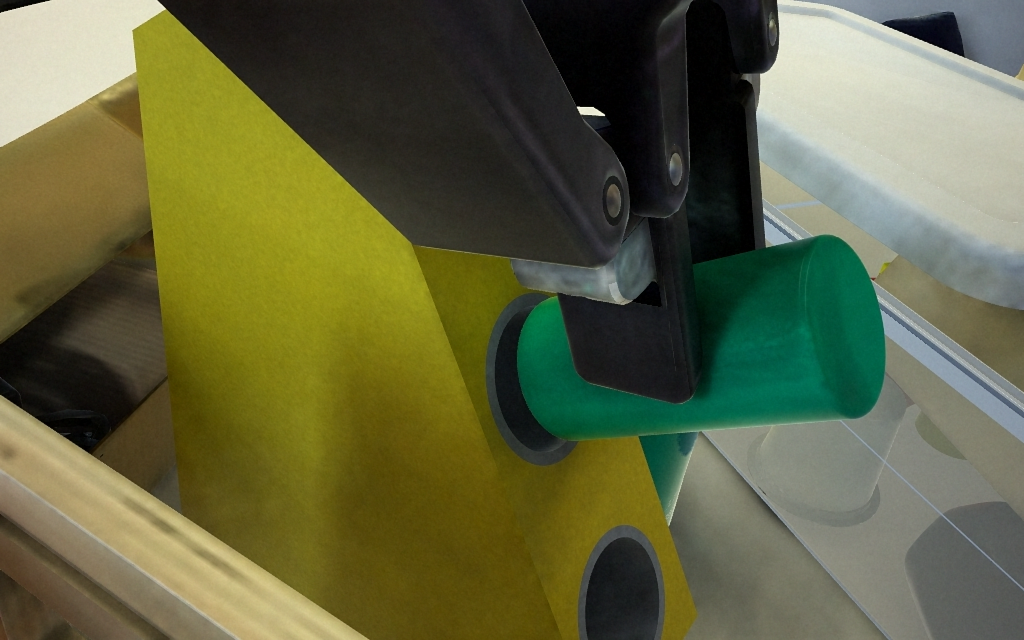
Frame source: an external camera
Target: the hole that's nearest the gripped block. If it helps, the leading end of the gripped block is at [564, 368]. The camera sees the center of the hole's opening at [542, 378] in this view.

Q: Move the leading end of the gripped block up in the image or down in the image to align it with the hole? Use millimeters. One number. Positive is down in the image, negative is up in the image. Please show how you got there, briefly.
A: Leading end at [564, 368], hole at [542, 378]
Gap along the axis ≈ 5.0 mm
Pushed straight in, it lands at [545, 370]
Its miss has a component of 7.7 px up in the image
Scale that way ≈ 4.84 px/mm
Offset = 7.7 / 4.84 = 1.6 mm
=> 1.6
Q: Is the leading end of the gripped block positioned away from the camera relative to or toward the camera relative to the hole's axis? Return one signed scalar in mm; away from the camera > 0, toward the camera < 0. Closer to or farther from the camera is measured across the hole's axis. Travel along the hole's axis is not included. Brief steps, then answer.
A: Leading end at [564, 368], hole at [542, 378]
Gap along the axis ≈ 5.0 mm
Pushed straight in, it lands at [545, 370]
Its miss has a component of 3.4 px away from the camera
Scale that way ≈ 2.93 px/mm
Offset = 3.4 / 2.93 = 1.2 mm
=> 1.2
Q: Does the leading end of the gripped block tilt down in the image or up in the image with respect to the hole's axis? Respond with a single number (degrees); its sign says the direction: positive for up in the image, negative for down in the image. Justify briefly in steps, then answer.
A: Leading end at [564, 368]
50 mm back along its center line: [792, 332]
If it were straight, that would be at [804, 347]
The difference has a component of 15.3 px up in the image
At about 6.01 px/mm, that's 15.3 / 6.01 = 2.5 mm
Its tail end leans asin(2.5 / 50) = 3° that way, so its leading end points down in the image
=> -3
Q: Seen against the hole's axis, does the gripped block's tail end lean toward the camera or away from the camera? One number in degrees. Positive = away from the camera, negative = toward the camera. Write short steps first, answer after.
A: Leading end at [564, 368]
50 mm back along its center line: [792, 332]
If it were straight, that would be at [804, 347]
The difference has a component of 9.0 px toward the camera
At about 2.29 px/mm, that's 9.0 / 2.29 = 3.9 mm
Its tail end leans asin(3.9 / 50) = 4° that way, so its leading end points away from the camera
=> -4
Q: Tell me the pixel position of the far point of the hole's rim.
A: [584, 374]
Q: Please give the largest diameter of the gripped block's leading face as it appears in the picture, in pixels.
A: 145 px
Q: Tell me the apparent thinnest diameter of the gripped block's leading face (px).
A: 94 px
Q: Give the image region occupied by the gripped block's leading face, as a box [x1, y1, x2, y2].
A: [514, 297, 610, 440]
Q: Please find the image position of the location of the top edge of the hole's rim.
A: [536, 305]
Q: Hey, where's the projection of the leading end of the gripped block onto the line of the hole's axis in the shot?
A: [562, 376]
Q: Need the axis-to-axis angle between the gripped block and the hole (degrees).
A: 5°
